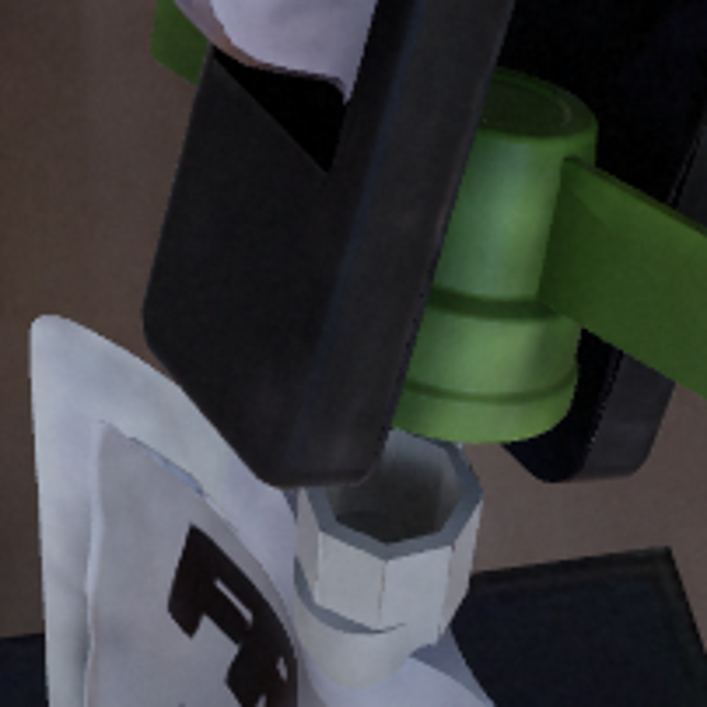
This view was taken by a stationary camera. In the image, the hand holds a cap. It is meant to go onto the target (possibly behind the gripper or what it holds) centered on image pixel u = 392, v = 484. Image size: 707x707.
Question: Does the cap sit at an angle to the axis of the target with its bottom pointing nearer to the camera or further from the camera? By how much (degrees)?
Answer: nearer, 25°
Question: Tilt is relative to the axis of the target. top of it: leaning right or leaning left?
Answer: right
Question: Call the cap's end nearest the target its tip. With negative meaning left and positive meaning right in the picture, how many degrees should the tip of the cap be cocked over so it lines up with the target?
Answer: 4°
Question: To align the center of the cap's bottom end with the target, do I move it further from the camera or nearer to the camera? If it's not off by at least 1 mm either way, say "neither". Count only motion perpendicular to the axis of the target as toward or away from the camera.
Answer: nearer
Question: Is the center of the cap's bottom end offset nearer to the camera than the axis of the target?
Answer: no
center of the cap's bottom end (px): (435, 378)
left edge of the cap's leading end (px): (299, 351)
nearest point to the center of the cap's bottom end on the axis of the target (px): (403, 401)
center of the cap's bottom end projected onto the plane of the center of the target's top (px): (423, 462)
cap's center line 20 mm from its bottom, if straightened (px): (466, 166)
